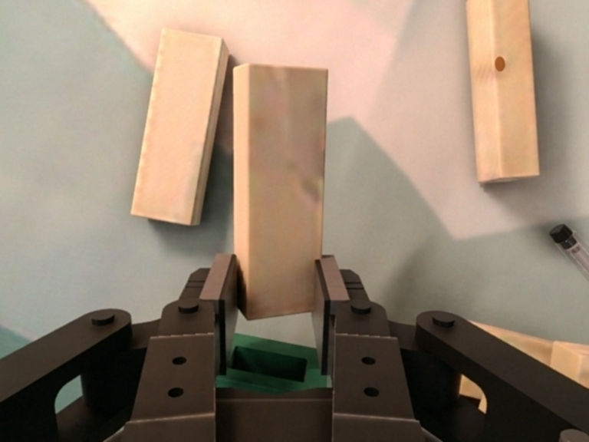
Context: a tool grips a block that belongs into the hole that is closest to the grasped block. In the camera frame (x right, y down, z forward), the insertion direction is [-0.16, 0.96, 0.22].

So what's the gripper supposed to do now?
Swing the block's tail end 8.3° right, pivoting on its leading end. Roll it 26.5° clockwise, as seen from its tail end. Then slide it straight in.

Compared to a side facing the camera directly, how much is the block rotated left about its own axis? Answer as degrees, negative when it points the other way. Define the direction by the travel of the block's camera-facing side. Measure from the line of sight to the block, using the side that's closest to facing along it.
-20.4

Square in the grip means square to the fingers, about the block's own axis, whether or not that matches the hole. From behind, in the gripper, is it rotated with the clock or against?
against

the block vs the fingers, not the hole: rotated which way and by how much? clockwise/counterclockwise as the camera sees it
counterclockwise, 20.1°
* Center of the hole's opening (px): [268, 363]
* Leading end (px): [276, 308]
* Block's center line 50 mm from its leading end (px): [279, 153]
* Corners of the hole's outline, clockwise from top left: [235, 345], [307, 359], [305, 382], [226, 367]
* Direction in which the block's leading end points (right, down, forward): [-0.02, 0.98, 0.21]
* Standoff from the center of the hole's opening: 20 mm
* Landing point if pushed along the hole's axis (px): [267, 363]
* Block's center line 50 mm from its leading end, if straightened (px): [302, 156]
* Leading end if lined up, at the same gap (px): [278, 308]
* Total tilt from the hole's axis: 8.3°
